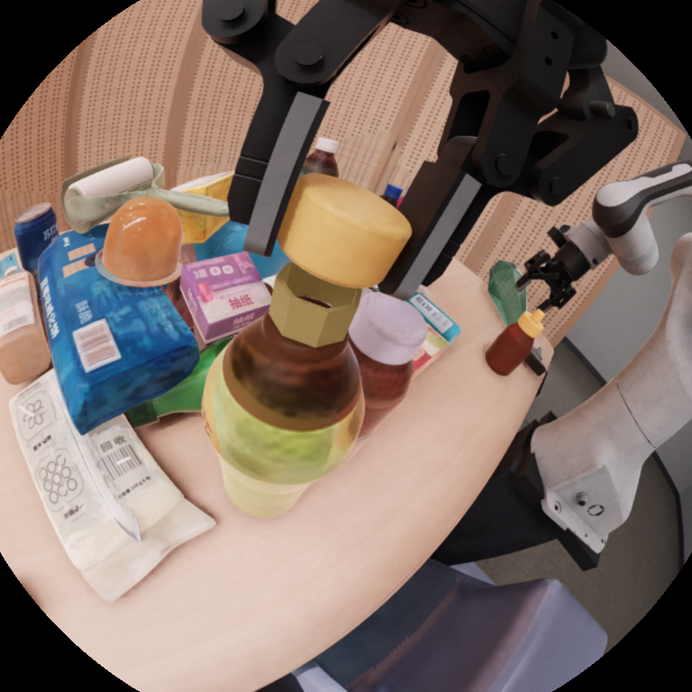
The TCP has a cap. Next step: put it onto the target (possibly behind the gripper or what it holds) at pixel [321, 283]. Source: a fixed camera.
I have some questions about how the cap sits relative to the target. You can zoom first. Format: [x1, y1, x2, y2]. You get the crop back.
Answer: [220, 150, 410, 340]
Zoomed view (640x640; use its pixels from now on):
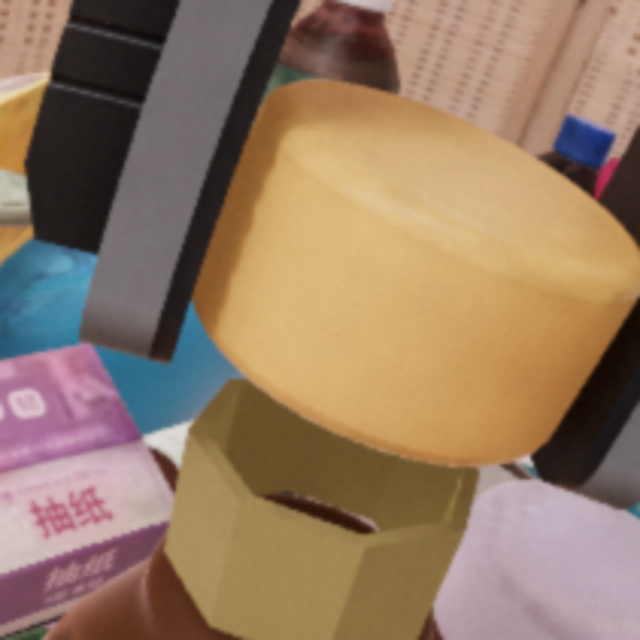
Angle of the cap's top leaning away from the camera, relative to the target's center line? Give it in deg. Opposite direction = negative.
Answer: -2.4
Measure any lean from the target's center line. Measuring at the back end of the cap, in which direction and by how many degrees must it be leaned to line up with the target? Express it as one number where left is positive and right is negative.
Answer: +6.8°
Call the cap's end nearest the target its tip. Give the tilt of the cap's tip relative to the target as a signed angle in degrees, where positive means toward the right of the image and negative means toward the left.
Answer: -6.8°
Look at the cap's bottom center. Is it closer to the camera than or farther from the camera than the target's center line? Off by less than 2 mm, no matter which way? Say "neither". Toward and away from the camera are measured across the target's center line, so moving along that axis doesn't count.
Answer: neither
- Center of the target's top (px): (340, 449)
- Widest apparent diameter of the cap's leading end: 392 px
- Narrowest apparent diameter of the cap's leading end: 179 px
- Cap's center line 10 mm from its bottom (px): (429, 237)
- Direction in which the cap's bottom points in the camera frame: [-0.42, 0.61, 0.67]
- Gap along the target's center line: 10.0 mm
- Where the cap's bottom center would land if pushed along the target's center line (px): (340, 446)
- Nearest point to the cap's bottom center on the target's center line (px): (375, 345)
